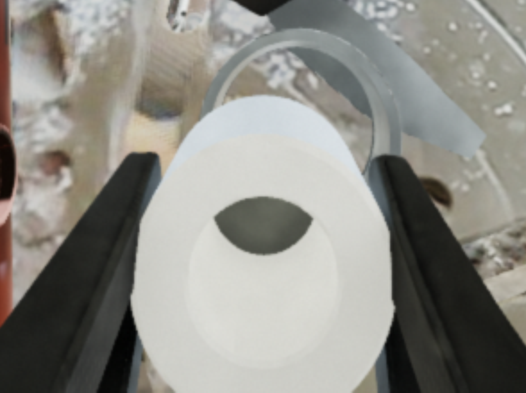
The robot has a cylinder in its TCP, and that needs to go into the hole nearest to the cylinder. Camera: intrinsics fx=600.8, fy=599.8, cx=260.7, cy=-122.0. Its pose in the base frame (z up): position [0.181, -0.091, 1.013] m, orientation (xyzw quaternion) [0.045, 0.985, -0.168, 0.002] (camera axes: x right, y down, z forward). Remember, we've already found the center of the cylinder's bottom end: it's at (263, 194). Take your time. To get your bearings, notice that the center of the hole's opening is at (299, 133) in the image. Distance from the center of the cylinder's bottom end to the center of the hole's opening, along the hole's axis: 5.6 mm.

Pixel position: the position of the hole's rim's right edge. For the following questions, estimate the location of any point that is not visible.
(390, 133)

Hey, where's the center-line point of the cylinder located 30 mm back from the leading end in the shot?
(263, 271)

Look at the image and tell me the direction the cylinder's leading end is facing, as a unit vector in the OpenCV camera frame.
[0.01, 0.18, 0.98]

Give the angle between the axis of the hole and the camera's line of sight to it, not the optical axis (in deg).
4°

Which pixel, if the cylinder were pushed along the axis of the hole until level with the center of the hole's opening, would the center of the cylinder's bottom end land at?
(264, 189)

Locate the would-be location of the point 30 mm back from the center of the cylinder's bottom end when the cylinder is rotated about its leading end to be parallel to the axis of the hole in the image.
(260, 231)

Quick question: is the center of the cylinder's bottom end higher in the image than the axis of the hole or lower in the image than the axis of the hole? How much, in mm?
lower, 9.8 mm

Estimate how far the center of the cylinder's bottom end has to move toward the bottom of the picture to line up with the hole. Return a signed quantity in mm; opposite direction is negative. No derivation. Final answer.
-9.8

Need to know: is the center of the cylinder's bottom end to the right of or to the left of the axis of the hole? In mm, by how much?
left, 6.9 mm

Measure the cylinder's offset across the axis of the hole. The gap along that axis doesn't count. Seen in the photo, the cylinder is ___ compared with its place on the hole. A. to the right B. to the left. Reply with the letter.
B

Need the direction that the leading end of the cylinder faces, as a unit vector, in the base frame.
[0.00, -0.16, -0.99]

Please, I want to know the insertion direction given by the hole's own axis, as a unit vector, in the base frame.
[0.00, 0.00, -1.00]

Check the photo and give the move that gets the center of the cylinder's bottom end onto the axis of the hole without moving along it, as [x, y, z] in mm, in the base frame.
[-7.8, -9.2, 0.0]

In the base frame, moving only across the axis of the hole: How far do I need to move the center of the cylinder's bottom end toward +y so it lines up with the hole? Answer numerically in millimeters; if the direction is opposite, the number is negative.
-9.2

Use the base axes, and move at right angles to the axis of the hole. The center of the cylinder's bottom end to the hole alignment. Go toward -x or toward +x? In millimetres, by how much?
-x, 7.8 mm

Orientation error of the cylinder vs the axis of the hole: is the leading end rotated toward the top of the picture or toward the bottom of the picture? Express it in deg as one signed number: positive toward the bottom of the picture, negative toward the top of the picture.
-9

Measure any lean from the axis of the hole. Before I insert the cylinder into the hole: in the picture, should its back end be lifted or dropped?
Lifted
